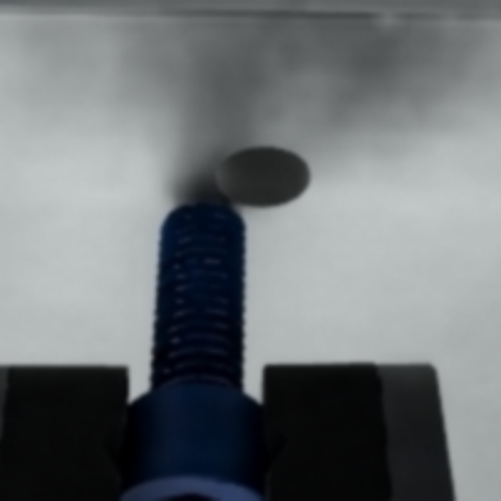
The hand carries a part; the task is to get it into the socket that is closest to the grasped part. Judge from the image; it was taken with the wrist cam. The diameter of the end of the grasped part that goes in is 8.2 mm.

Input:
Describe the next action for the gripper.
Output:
Shift the part 6 mm to the right and 4 mm toward the viewer. Then slide it straight in.
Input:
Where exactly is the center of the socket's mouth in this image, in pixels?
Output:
(263, 178)
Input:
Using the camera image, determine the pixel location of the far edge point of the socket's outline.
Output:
(262, 207)
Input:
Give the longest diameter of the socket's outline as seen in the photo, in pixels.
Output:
92 px
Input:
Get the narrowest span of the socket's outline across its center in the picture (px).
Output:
59 px
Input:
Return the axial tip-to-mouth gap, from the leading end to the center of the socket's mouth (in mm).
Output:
2 mm
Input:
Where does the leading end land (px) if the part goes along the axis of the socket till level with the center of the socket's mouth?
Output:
(203, 205)
